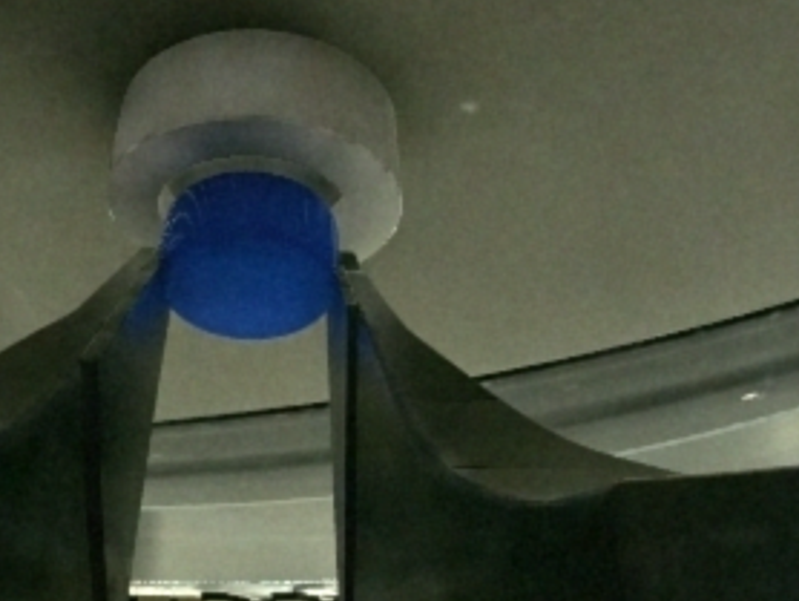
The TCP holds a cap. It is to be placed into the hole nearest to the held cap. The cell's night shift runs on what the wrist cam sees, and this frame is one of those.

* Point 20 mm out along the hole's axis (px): [247, 312]
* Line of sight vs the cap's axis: 48 degrees
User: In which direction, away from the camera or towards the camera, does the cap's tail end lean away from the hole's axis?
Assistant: Towards
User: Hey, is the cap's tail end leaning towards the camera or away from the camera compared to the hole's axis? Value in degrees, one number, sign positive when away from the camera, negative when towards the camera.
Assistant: -10
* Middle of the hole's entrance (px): [252, 214]
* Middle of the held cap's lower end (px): [250, 234]
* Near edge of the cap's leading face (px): [254, 170]
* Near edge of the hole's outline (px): [256, 156]
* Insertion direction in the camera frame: [0.03, -0.78, 0.63]
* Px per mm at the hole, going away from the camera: 3.0
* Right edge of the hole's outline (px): [347, 220]
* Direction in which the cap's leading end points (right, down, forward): [0.02, -0.65, 0.76]
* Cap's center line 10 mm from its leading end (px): [248, 278]
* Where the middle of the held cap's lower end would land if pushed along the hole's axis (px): [252, 213]
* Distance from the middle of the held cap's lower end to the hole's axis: 0.5 mm
